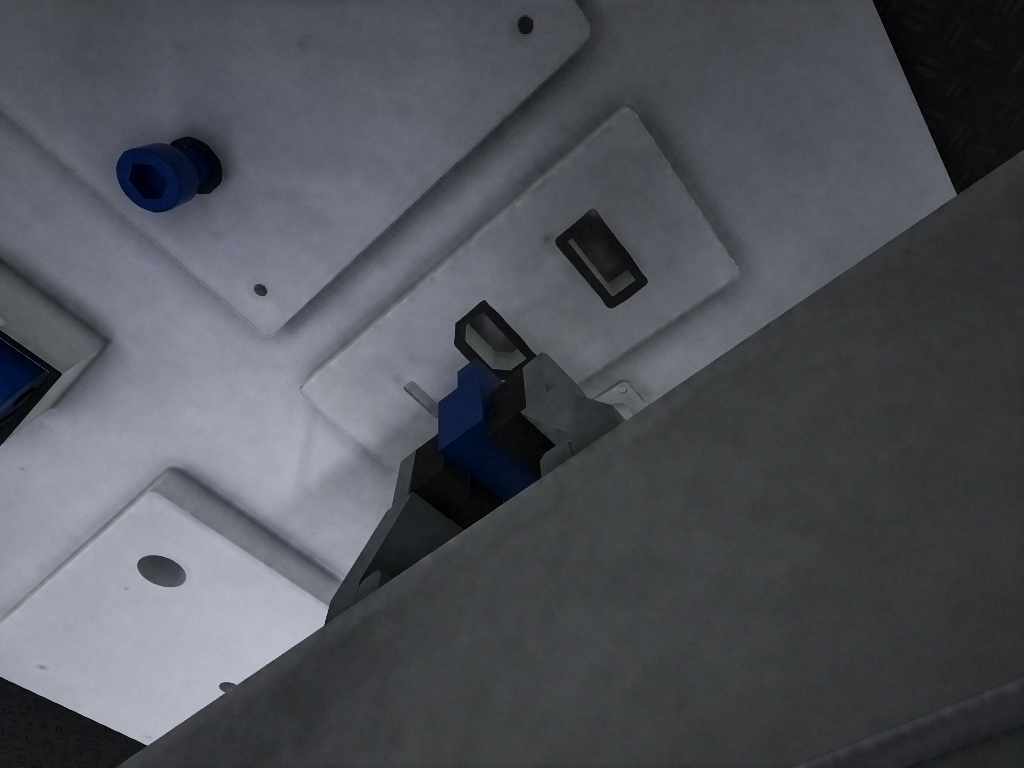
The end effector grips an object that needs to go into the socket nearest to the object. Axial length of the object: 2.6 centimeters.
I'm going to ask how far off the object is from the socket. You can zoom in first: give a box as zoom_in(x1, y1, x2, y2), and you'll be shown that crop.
zoom_in(380, 290, 630, 540)
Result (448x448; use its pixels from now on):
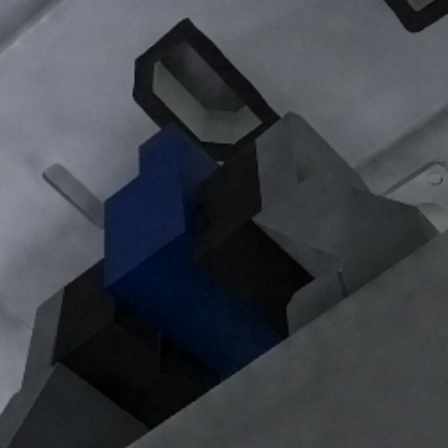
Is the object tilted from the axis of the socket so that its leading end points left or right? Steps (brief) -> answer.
Leading end at (191, 175)
20 mm back along its center line: (203, 275)
If it were straight, that would be at (178, 266)
The difference has a component of 25.6 px right
At about 8.54 px/mm, that's 25.6 / 8.54 = 3.0 mm
Its tail end leans asin(3.0 / 20) = 9° that way, so its leading end points left
Answer: Left
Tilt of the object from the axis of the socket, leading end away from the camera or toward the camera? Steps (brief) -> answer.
If it were straight, the object would be seen about 32° from end-on
It's seen about 36° from end-on
Its tail end leans 36 - 32 = 4° away from the camera, so its leading end points toward the camera
Answer: Toward
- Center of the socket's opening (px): (201, 101)
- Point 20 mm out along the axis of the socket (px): (191, 169)
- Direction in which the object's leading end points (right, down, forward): [-0.11, -0.58, 0.81]
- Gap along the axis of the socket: 22.0 mm
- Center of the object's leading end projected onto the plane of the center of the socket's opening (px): (202, 100)
